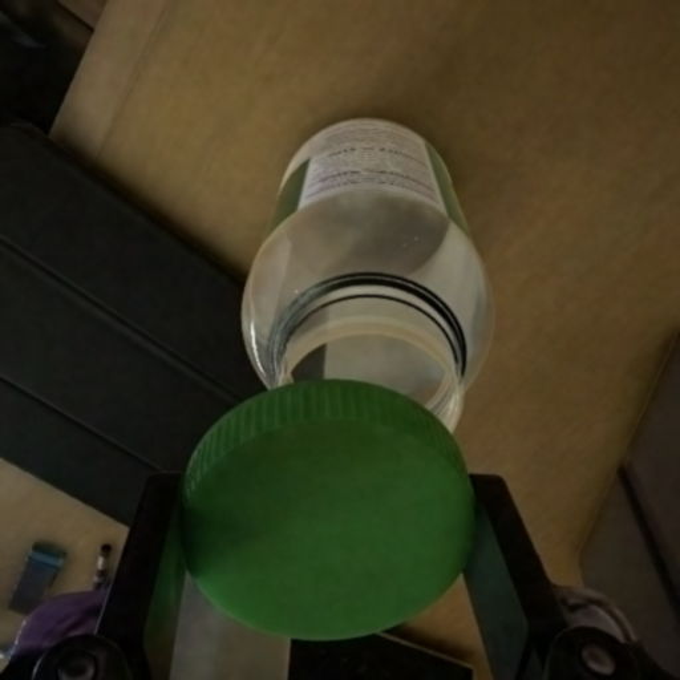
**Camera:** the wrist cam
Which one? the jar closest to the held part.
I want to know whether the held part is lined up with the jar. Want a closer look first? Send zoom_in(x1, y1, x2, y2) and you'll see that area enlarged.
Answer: zoom_in(120, 210, 530, 620)
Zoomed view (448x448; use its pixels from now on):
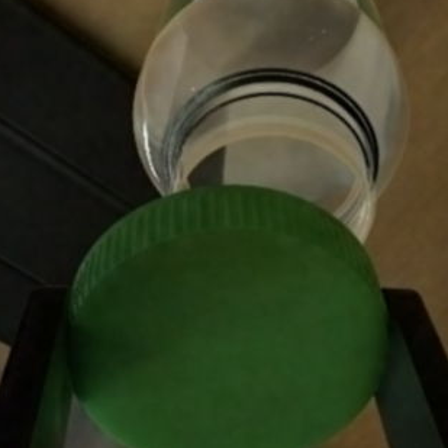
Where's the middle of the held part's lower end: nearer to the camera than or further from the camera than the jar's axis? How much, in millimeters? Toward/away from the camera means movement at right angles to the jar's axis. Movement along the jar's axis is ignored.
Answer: Nearer, 2 mm
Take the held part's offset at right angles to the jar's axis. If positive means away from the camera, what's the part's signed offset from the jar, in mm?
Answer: -2 mm
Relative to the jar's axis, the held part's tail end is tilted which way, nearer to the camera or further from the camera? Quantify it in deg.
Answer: Nearer, 4.5°
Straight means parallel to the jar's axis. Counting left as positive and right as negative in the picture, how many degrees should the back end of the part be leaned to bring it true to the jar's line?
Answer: 5.1°
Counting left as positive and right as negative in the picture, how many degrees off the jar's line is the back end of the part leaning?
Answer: -5.1°
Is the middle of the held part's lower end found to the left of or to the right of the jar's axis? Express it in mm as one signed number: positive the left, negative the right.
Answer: +9
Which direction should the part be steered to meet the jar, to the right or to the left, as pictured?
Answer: It should be steered to the right.
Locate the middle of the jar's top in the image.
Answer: (271, 217)
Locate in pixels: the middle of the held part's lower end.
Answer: (226, 317)
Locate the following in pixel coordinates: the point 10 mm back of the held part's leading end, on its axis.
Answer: (229, 355)
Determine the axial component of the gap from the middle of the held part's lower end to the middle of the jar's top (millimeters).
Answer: 34 mm
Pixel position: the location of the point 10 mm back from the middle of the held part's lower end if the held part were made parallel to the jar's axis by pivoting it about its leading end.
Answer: (224, 358)
